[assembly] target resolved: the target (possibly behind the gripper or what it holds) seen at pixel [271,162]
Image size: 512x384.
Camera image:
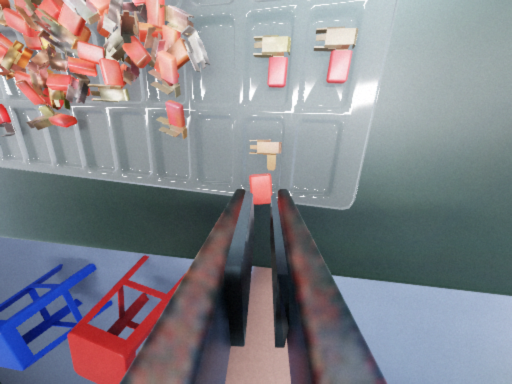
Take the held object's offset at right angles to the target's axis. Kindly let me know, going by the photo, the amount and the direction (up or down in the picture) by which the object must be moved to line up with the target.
Up, 6 mm
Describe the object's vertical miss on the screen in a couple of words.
Too far down
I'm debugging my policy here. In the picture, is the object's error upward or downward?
Downward
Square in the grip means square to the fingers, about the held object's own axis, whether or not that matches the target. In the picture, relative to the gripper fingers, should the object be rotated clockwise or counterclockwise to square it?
It should be rotated clockwise.
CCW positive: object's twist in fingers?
+4°
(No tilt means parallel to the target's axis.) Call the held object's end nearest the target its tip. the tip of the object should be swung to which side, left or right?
right
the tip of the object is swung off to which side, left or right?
left
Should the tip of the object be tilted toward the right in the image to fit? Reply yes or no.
yes
